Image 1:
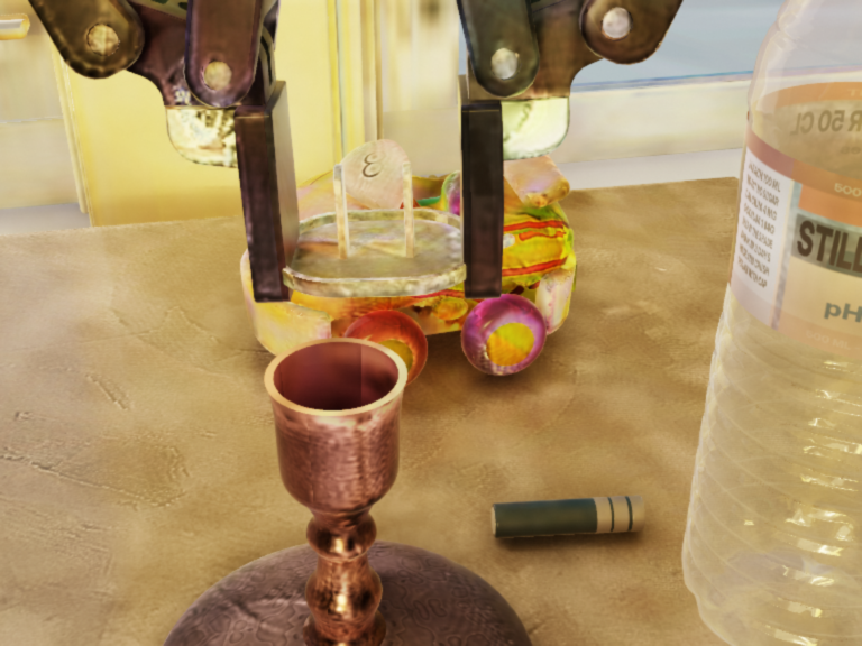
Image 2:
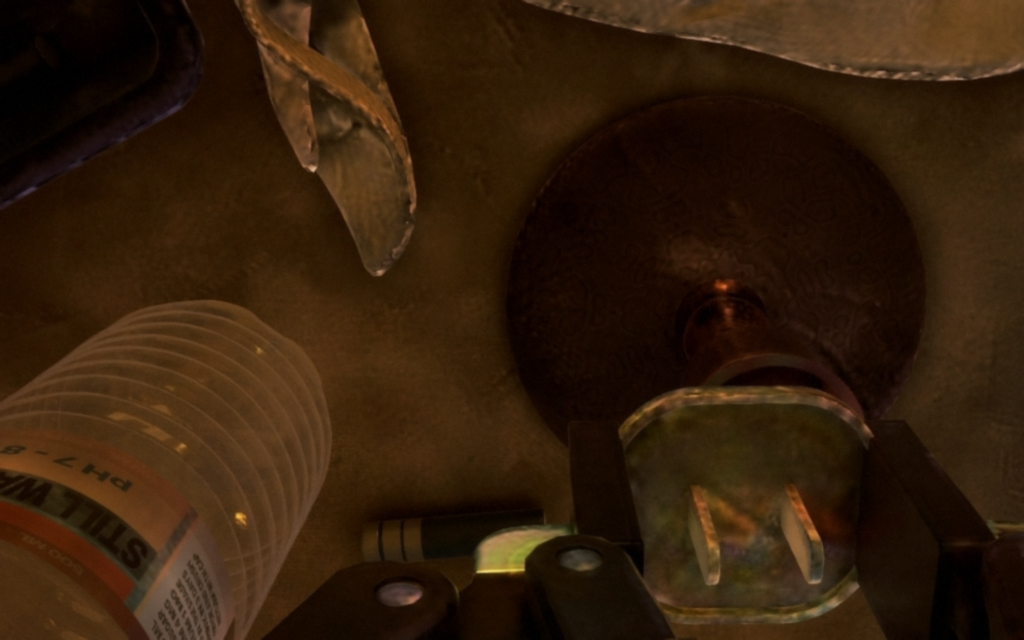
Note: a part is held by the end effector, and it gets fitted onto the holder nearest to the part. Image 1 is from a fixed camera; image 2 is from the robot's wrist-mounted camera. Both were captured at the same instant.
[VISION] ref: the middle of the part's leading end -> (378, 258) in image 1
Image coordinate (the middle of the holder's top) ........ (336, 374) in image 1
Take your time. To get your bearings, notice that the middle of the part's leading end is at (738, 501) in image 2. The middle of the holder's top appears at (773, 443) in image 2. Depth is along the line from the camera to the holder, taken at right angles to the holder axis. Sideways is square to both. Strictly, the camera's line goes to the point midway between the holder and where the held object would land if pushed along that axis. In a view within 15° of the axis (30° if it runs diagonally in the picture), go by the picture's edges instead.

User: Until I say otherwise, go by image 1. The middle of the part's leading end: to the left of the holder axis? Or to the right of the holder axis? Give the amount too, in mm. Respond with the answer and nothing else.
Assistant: Right, 9.0 mm
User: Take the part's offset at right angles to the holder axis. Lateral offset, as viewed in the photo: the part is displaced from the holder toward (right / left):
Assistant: Right
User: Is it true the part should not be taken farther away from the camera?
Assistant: No
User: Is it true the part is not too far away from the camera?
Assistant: Yes
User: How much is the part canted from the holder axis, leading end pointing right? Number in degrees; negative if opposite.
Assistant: 2.4
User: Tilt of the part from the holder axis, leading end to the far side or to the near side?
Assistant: Near side
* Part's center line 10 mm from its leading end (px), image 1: (375, 210)
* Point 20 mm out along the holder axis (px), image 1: (332, 289)
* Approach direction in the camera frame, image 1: [-0.01, 0.86, 0.51]
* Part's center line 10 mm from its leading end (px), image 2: (752, 535)
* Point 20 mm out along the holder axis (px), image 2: (795, 492)
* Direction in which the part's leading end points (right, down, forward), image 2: [0.00, -0.30, 0.96]
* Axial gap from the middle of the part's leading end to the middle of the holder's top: 28.0 mm
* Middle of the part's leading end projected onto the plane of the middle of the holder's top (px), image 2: (715, 431)
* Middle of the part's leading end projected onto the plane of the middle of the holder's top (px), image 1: (380, 380)
